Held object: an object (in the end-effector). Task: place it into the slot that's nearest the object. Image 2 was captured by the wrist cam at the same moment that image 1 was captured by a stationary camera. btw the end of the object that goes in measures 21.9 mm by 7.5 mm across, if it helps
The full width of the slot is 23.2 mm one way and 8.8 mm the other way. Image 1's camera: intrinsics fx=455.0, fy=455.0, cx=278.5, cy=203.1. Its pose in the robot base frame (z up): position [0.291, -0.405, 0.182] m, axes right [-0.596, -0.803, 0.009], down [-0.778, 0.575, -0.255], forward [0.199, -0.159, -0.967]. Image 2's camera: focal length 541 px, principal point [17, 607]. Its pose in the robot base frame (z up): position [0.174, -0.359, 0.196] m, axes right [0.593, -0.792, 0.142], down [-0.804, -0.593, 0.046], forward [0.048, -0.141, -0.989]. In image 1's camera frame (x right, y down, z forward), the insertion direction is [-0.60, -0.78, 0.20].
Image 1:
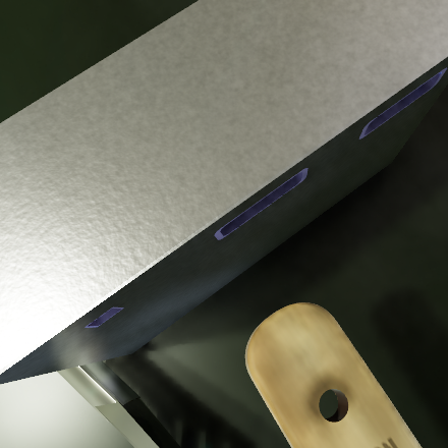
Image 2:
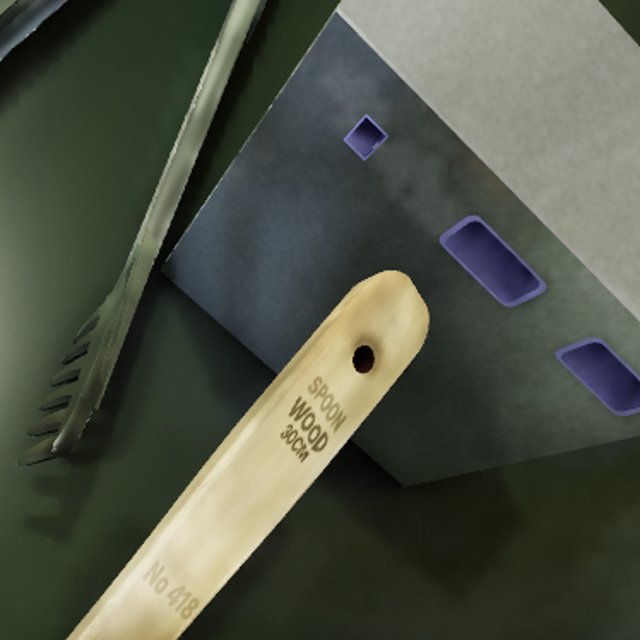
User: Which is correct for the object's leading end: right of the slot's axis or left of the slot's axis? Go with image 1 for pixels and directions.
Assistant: left
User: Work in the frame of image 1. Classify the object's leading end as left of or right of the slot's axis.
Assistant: left
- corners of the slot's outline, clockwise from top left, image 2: [441, 242], [476, 217], [544, 285], [505, 304]
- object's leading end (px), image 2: [406, 294]
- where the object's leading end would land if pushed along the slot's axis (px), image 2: [456, 224]
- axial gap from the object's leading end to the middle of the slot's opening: 21.3 mm
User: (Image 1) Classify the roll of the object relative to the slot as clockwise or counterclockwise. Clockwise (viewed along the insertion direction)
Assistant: clockwise
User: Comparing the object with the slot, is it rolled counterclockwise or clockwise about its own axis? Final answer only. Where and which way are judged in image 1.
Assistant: clockwise
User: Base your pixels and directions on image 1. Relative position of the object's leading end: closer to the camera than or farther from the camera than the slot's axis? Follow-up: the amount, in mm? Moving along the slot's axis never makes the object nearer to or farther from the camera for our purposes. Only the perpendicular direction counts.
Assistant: 1.2 mm closer
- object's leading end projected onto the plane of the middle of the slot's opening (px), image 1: [216, 236]
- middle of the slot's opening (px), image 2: [491, 263]
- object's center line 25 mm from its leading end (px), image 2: [340, 374]
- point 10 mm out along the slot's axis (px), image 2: [468, 295]
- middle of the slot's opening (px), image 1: [262, 204]
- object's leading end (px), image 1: [271, 314]
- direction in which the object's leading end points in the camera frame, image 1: [-0.55, -0.81, 0.19]
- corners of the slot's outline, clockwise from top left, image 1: [219, 230], [303, 170], [301, 181], [223, 237]
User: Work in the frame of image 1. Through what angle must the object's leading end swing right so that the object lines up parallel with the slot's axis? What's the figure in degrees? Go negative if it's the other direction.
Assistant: -3.3
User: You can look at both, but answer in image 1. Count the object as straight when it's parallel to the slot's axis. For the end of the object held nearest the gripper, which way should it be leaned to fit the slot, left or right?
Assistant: right
